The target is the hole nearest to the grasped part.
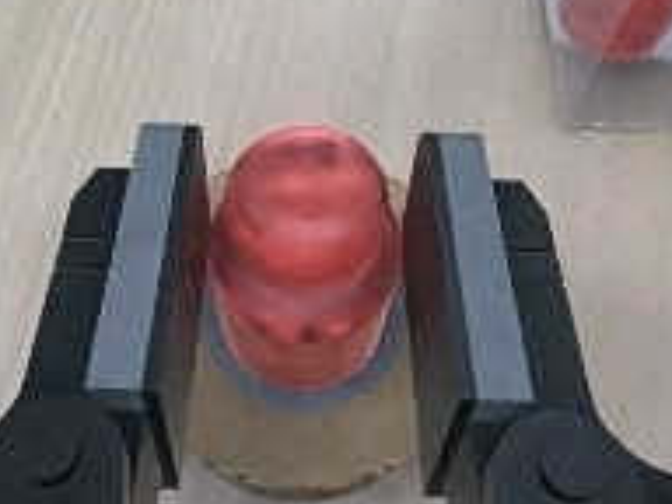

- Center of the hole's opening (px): [302, 308]
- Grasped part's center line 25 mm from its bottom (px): [304, 265]
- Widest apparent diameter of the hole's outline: 168 px
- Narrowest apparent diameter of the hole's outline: 160 px
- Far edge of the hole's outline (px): [304, 230]
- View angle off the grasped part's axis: 17 degrees
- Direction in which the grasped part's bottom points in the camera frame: [0.00, 0.35, 0.94]
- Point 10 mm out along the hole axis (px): [303, 291]
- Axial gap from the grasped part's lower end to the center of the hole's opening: 2.6 mm
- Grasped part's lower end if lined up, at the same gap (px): [303, 304]
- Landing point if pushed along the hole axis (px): [302, 317]
